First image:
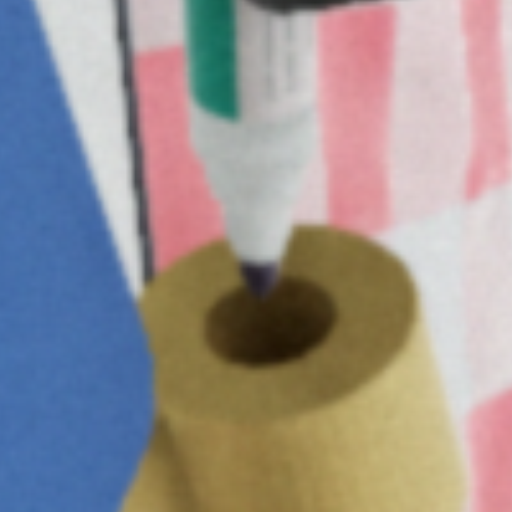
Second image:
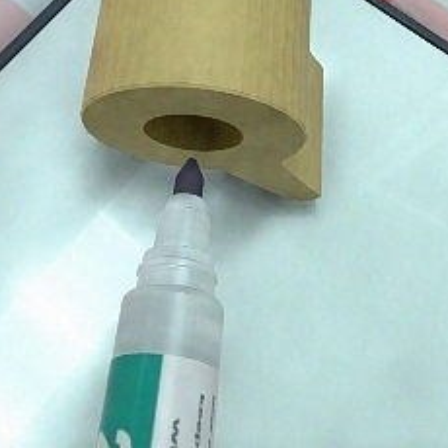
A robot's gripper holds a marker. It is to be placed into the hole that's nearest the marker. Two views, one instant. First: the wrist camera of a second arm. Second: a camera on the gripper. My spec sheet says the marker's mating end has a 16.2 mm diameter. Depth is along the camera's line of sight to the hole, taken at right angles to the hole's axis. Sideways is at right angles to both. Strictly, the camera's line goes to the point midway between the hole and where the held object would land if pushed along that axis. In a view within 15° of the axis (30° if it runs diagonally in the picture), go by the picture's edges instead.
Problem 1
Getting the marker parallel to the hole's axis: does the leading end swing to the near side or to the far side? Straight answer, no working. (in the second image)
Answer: Near side

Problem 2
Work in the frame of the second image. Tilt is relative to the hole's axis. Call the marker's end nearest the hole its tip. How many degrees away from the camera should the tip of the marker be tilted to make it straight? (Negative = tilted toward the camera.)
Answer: -12°
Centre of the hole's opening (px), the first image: (269, 321)
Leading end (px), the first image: (260, 296)
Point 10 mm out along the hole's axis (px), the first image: (252, 265)
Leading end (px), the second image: (192, 159)
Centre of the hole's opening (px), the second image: (193, 133)
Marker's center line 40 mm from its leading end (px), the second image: (161, 398)
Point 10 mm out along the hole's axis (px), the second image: (187, 186)
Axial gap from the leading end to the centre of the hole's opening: 4.8 mm
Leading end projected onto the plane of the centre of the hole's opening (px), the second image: (195, 134)
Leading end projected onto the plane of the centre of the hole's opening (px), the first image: (268, 322)

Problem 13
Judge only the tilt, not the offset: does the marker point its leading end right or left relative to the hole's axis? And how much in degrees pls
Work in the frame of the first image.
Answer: Left, 12 deg

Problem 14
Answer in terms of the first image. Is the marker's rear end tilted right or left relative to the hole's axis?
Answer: Right
